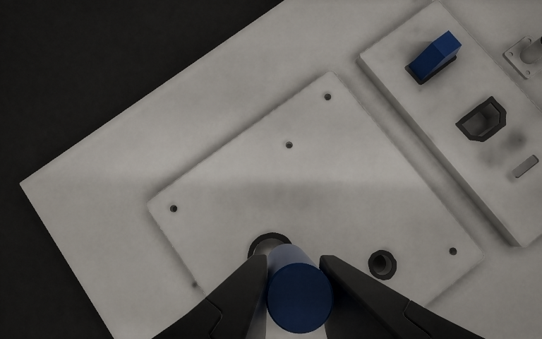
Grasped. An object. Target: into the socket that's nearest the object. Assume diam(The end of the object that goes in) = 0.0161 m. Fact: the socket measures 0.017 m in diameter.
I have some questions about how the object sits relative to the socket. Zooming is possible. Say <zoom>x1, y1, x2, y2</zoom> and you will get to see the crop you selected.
<zoom>220, 200, 330, 310</zoom>
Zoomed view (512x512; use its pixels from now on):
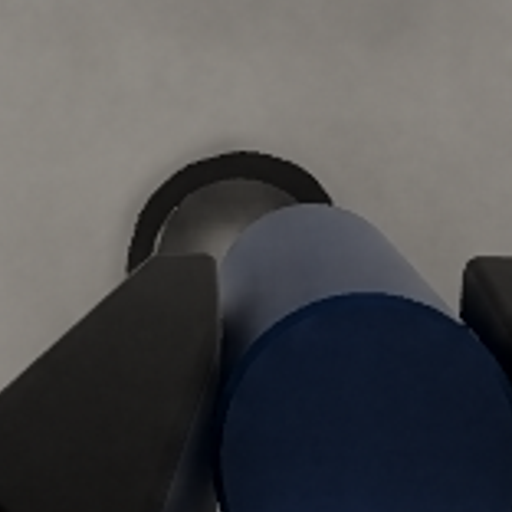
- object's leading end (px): (312, 305)
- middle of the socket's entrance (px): (239, 268)
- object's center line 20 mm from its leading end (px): (330, 351)
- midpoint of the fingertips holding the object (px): (316, 336)
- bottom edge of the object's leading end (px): (312, 409)
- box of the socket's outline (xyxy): [151, 179, 327, 360]
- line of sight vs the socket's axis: 4 degrees
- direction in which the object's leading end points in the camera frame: [-0.02, 0.11, 0.99]

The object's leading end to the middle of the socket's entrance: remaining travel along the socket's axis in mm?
Hard to tell from nearly end-on: roughly 23 to 41 mm. A look from the side would settle it.
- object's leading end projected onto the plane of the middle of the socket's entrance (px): (306, 278)
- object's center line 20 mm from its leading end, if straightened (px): (317, 332)

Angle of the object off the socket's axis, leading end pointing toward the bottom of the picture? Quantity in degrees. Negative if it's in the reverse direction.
-4

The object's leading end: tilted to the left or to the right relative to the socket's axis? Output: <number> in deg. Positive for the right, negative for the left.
-2

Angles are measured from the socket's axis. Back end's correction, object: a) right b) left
b

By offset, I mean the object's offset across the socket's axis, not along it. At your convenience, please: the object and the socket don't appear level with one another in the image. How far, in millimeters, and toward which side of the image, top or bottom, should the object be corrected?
Toward the top, 0.9 mm
